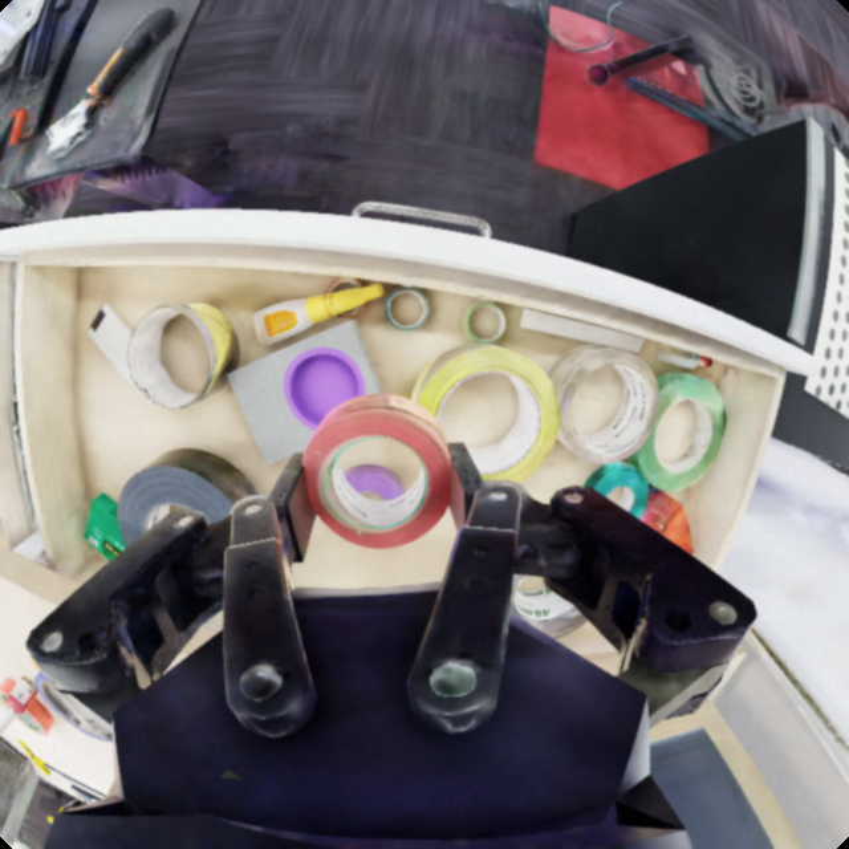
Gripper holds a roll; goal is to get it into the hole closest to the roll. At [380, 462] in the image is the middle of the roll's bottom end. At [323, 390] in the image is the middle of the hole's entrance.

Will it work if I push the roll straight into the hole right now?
No. Tilt the roll's tail end 4.2° toward the top of the picture, pivoting on its leading end. Move the roll 51.3 mm left and 5.7 mm toward the bottom of the picture. Then push it straight in.
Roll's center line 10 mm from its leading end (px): [379, 475]
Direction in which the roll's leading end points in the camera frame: [-0.08, -0.34, 0.94]
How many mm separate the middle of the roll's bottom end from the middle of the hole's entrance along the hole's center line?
Hard to tell from this far: probably 162 to 195 mm. A closer look would settle it.
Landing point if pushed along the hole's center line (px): [389, 382]
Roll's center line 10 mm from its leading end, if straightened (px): [379, 473]
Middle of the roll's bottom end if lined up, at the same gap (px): [248, 477]
